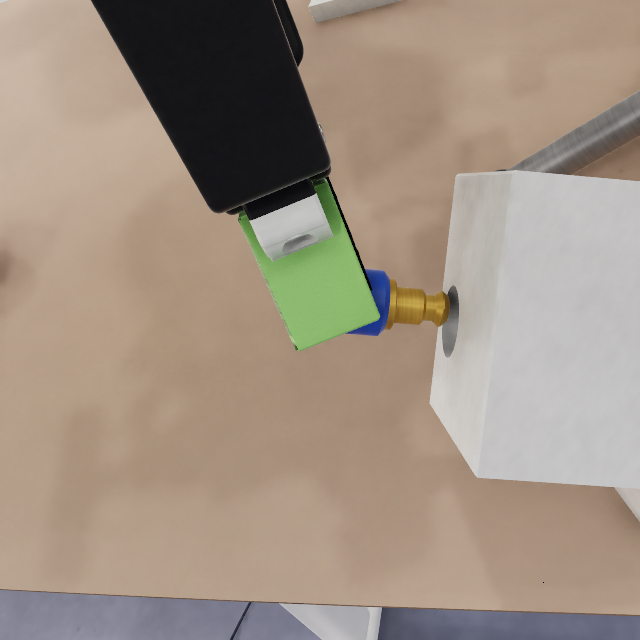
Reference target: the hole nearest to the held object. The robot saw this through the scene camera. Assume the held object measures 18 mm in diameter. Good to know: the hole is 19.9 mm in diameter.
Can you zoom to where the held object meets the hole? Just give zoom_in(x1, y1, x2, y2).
zoom_in(340, 220, 510, 390)
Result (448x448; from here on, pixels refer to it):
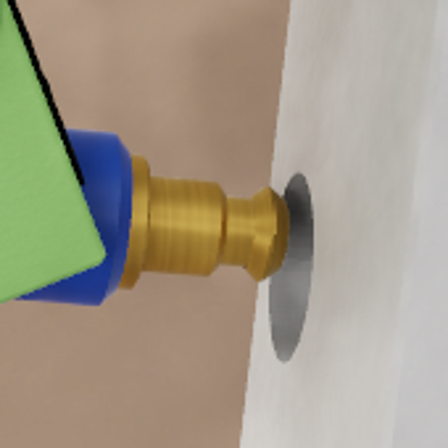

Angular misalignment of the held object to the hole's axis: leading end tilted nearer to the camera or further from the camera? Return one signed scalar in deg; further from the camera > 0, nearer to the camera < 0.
1.4

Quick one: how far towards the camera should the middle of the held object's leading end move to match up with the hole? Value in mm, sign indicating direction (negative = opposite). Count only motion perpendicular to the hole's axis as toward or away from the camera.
-1.1

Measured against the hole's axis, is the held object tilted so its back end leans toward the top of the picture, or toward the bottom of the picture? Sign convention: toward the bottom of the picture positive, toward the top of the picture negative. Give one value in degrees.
-0.7

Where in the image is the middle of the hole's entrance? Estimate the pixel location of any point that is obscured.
(290, 267)

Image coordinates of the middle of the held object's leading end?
(281, 235)

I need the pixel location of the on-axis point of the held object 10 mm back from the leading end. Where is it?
(186, 227)

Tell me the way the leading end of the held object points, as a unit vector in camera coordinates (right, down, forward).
[0.99, 0.09, 0.08]

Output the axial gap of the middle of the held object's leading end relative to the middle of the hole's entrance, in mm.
1.5

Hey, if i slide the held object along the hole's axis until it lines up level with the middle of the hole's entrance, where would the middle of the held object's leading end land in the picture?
(295, 236)

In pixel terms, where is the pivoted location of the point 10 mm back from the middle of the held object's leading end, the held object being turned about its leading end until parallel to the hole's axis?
(185, 228)

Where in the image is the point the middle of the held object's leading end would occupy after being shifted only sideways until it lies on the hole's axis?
(276, 266)
